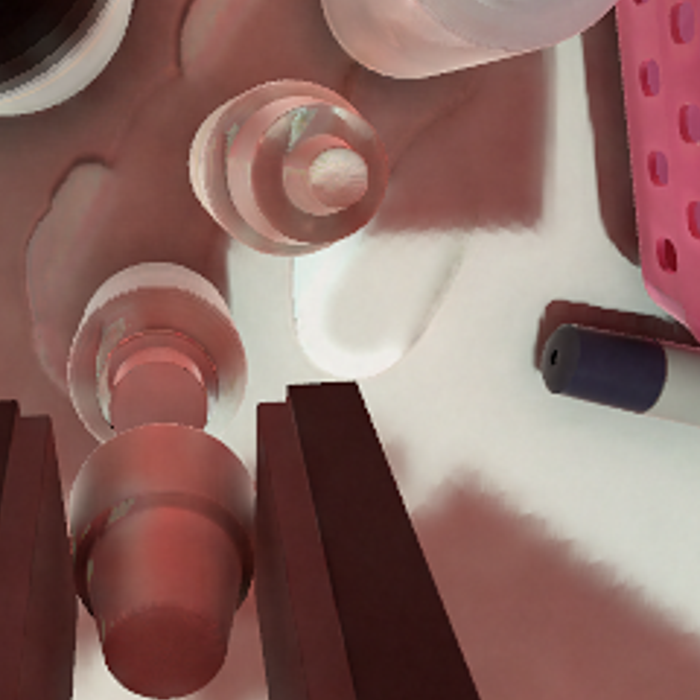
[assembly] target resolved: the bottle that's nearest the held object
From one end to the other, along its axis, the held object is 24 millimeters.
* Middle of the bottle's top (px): x=158, y=409
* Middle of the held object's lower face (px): x=163, y=505
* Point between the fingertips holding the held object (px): x=160, y=505
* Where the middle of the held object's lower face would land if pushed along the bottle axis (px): x=160, y=411
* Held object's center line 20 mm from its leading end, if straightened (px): x=165, y=595
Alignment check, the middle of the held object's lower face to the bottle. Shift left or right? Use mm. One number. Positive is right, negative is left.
-0.3
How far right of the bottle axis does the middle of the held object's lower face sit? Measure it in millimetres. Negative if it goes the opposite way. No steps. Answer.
0.3
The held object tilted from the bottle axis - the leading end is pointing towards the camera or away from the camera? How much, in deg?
Towards, 8°
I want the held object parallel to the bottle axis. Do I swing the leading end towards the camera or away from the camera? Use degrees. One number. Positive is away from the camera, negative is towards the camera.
8
